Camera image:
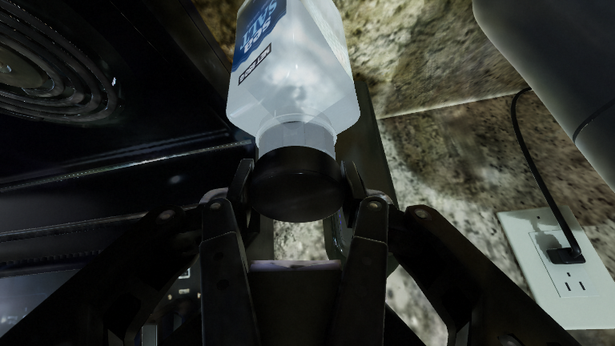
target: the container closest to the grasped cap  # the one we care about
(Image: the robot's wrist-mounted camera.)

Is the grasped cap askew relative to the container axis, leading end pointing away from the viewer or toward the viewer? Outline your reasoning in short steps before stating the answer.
If it were straight, the grasped cap would be seen about 66° from end-on
It's seen about 53° from end-on
Its rear end leans 66 - 53 = 13° toward the viewer, so its leading end points away from the viewer
=> Away
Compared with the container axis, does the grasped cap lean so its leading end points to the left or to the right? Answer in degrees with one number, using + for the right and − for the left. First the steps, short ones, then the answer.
Leading end at (297, 176)
10 mm back along its center line: (297, 190)
If it were straight, that would be at (298, 191)
The difference has a component of 1.0 px to the left
At about 1.65 px/mm, that's 1.0 / 1.65 = 0.6 mm
Its rear end leans asin(0.6 / 10) = 3° that way, so its leading end points to the right
=> 3
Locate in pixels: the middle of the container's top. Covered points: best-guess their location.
(297, 165)
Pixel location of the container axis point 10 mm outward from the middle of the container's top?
(298, 180)
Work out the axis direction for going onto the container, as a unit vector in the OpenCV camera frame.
[-0.07, -0.91, 0.42]
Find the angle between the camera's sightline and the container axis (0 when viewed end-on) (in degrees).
63 degrees
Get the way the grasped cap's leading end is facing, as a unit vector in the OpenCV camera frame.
[-0.01, -0.79, 0.62]
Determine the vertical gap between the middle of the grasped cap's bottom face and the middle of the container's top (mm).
7.7 mm
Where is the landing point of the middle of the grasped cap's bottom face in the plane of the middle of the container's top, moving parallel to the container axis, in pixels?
(297, 165)
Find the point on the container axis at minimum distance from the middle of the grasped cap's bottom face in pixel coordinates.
(298, 176)
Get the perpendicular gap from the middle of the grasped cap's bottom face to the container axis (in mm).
0.5 mm
